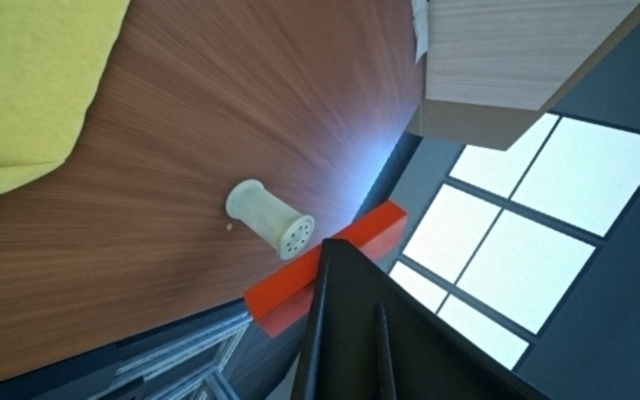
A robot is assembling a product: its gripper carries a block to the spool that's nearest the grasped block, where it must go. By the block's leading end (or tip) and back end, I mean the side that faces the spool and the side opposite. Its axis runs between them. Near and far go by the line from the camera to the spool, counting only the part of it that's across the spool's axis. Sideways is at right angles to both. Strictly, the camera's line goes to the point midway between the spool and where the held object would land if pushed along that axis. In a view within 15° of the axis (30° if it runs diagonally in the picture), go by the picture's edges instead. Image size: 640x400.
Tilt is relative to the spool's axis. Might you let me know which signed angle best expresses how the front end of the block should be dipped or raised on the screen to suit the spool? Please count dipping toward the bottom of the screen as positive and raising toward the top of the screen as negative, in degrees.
+13°

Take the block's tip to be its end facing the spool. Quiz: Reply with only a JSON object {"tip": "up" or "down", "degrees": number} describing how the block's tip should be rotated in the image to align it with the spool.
{"tip": "down", "degrees": 13}

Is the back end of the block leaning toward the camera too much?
Yes

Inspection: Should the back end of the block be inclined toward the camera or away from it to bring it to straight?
The back end should be inclined 10° away from the camera.

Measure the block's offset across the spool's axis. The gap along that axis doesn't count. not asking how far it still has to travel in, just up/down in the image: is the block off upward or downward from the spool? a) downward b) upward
b

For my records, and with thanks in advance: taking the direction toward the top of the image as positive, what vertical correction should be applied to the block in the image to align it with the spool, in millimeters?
-2.8 mm

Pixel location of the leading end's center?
(328, 253)

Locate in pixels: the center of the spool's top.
(298, 238)

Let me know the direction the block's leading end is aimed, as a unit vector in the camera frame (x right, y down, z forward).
[-0.56, -0.55, 0.61]

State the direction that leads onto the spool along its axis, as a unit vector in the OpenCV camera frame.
[-0.77, -0.46, 0.44]

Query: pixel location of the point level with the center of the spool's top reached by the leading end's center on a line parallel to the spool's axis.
(301, 234)

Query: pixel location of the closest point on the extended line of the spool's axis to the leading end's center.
(325, 258)

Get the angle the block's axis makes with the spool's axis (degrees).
16°
